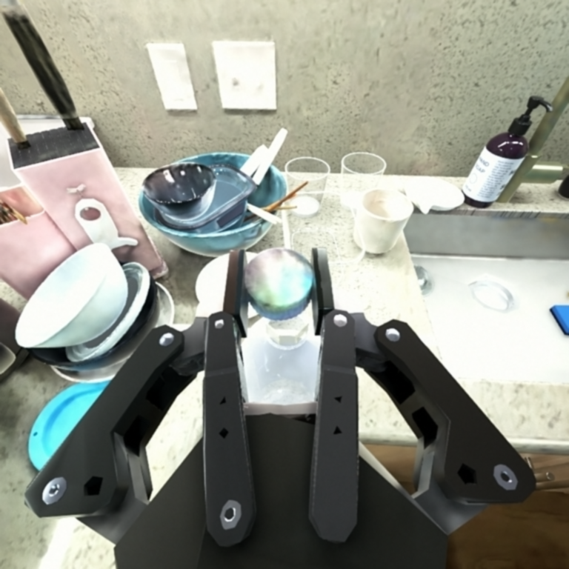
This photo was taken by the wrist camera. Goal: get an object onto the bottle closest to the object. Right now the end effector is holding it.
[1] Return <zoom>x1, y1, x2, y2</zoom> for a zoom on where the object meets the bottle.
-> <zoom>200, 240, 350, 390</zoom>
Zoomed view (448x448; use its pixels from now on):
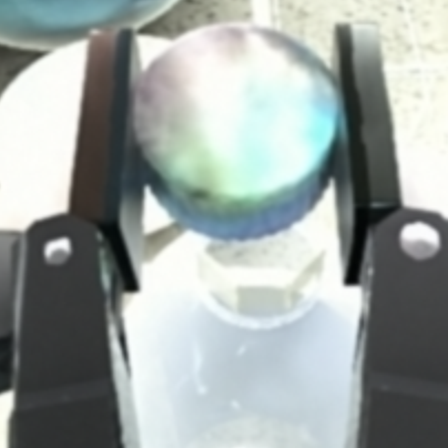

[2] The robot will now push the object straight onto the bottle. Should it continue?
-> Not yet. Swing the object's upper end 8.7 degrees further from the camera, pivoting on its lower end. Shift the object 4.0 mm to the right and 6.2 mm further from the camera. Then slide it straight on.

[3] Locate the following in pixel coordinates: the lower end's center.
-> (238, 151)

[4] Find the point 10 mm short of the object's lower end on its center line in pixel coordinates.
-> (237, 121)

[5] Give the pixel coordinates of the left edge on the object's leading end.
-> (139, 151)

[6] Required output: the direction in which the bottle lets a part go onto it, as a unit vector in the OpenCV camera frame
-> [0.00, 0.62, 0.78]

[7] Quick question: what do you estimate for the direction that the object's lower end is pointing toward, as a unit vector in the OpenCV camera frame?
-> [-0.01, 0.50, 0.87]

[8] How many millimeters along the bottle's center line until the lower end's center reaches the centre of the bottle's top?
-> 34.2 mm

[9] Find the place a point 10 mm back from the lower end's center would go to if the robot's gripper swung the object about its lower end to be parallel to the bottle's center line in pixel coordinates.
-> (237, 114)

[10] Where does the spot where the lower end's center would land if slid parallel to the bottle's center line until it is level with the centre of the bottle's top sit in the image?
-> (240, 253)
